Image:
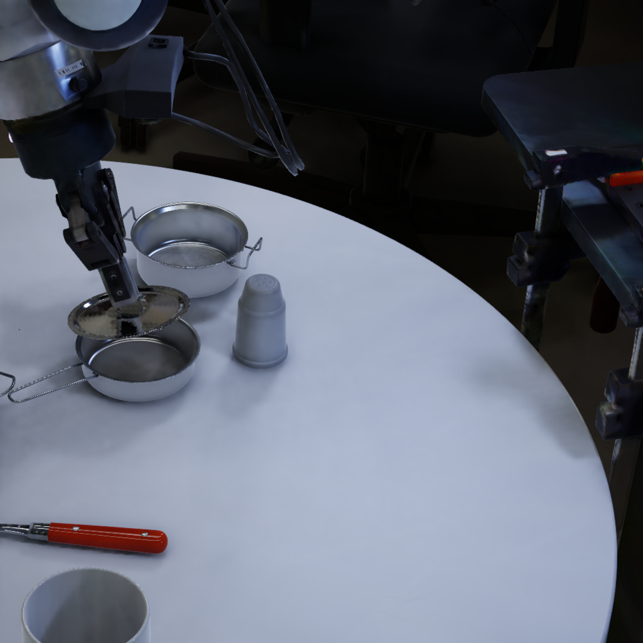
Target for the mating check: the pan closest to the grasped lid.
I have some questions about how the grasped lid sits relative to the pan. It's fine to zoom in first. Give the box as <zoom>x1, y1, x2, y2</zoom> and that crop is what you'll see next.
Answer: <zoom>0, 180, 280, 460</zoom>
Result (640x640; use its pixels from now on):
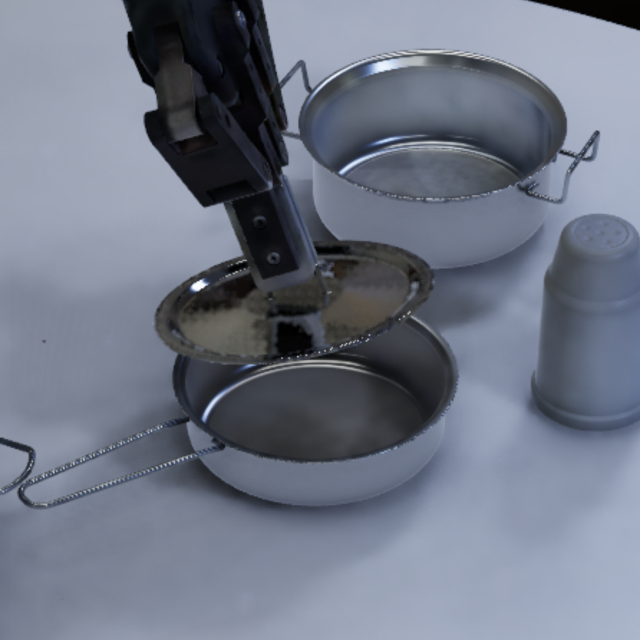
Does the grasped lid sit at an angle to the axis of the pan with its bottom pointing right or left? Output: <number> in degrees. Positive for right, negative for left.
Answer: 9
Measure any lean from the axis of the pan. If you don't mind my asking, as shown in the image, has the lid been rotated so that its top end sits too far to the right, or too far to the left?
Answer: Its top end sits 9° too far to the left.
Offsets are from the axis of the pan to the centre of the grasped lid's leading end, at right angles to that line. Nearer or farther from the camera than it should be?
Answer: farther
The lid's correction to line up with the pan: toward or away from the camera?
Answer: Toward
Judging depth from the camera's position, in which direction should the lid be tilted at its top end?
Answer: Toward the camera's position
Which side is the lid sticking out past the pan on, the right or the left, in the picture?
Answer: left
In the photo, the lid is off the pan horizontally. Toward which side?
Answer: The left side
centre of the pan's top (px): (315, 374)
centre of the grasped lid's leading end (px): (298, 301)
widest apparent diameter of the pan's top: 287 px
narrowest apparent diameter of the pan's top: 171 px
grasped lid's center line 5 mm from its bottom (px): (295, 289)
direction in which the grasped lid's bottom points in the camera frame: [0.13, 0.90, 0.42]
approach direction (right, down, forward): [-0.05, 0.80, 0.59]
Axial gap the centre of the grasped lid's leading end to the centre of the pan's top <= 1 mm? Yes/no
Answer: no
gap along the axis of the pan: 21.8 mm
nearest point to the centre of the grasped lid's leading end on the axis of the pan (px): (315, 324)
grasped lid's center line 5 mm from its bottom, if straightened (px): (297, 290)
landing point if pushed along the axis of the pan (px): (298, 351)
